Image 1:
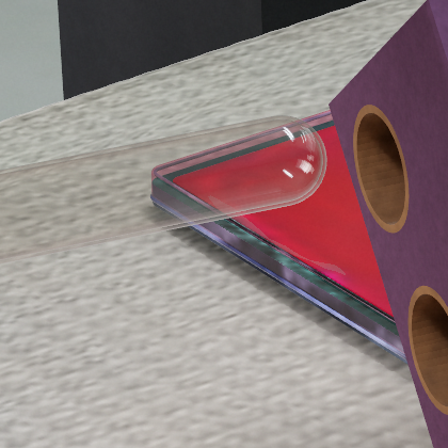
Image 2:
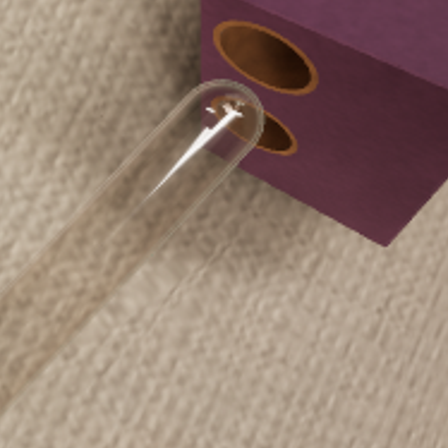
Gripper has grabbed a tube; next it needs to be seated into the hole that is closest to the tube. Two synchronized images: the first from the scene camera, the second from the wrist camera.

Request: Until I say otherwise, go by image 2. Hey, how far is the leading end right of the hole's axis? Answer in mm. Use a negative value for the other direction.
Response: +2

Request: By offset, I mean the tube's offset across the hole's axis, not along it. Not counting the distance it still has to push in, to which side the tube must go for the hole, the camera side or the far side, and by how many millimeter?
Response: To the far side, 6 mm.

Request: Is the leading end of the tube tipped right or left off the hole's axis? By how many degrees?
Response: 7° right

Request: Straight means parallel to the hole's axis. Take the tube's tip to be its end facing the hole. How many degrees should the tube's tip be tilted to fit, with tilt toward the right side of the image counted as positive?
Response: -7°
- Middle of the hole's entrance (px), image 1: [380, 168]
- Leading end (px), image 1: [324, 152]
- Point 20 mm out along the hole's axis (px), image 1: [297, 186]
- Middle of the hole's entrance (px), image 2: [263, 58]
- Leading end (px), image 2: [246, 92]
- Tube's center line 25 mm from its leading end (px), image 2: [178, 164]
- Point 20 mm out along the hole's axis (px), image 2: [219, 119]
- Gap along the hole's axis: 13 mm
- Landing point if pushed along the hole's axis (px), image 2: [275, 52]
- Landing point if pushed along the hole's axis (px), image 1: [377, 140]

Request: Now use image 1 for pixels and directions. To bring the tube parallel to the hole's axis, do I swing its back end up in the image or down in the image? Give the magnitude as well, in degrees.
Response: 1° down
